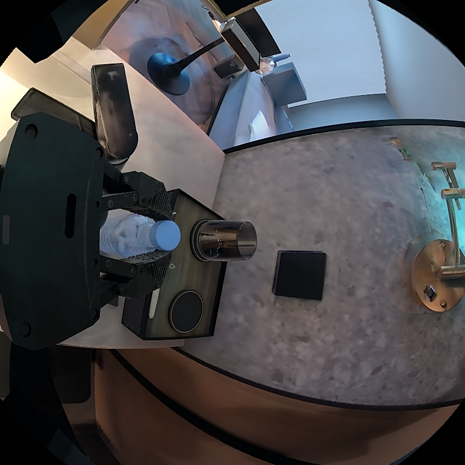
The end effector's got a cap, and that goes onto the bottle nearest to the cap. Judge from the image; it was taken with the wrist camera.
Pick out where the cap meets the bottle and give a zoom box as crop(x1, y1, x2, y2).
crop(100, 190, 200, 290)
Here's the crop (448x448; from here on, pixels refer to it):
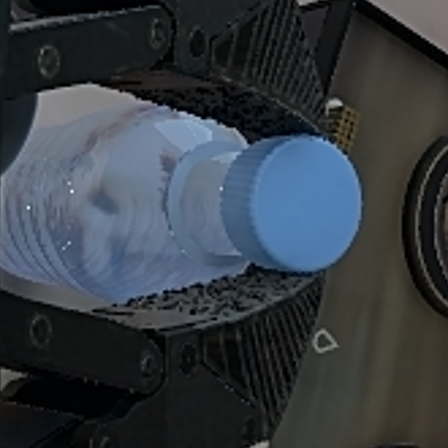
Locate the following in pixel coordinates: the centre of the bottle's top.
(243, 203)
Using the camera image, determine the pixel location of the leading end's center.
(277, 203)
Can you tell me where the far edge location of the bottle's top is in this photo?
(285, 203)
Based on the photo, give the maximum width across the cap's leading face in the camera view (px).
132 px
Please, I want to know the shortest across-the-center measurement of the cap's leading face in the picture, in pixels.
110 px
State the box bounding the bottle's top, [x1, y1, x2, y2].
[198, 151, 284, 255]
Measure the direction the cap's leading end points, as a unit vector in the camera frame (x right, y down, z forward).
[-0.79, 0.00, 0.62]
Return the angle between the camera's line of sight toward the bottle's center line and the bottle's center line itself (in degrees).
33°
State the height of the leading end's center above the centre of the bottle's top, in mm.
15.2 mm
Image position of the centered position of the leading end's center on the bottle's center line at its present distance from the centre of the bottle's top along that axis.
(278, 203)
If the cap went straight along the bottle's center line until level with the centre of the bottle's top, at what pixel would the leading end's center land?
(242, 203)
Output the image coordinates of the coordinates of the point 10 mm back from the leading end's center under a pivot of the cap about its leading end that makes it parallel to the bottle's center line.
(302, 203)
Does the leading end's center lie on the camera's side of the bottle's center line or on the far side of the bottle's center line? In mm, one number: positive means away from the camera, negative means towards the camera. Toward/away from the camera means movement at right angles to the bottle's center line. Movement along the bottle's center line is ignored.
-0.3
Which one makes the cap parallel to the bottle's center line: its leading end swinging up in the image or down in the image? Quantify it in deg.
Down, 1°
